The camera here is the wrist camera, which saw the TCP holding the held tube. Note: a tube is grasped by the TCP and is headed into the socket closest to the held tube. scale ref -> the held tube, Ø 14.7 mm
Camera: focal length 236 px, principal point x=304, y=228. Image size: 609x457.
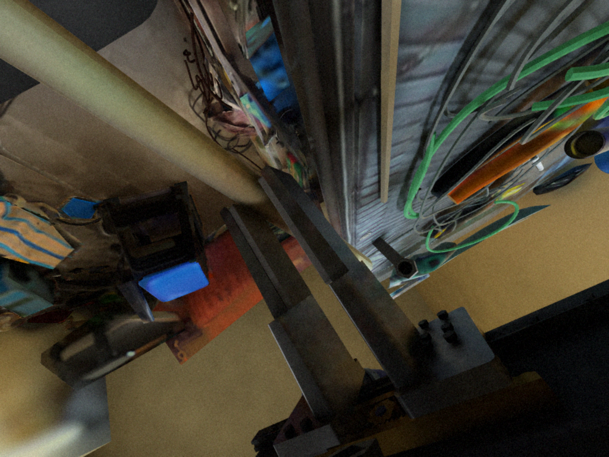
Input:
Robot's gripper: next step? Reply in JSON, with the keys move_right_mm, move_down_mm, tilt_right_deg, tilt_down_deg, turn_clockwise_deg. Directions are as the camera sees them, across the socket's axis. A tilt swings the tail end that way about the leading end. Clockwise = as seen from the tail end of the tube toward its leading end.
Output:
{"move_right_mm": 13.8, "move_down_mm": -3.8, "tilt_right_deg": 12, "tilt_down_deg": 17, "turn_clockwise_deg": 0}

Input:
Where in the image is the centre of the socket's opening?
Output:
x=405, y=267

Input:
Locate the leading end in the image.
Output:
x=363, y=267

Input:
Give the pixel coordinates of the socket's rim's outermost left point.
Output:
x=398, y=268

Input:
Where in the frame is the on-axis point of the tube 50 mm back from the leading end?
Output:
x=323, y=239

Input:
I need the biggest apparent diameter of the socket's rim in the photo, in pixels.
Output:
15 px

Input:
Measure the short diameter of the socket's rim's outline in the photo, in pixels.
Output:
13 px

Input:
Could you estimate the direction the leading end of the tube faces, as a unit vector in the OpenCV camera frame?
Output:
[0.63, 0.43, 0.65]

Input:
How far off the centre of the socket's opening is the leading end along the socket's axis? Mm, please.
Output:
Can't tell exactly when looking along the axis: about 120 to 151 mm. A side view would help.

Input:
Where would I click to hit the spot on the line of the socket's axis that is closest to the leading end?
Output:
x=382, y=261

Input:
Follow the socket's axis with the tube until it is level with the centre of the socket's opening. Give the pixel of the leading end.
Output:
x=393, y=271
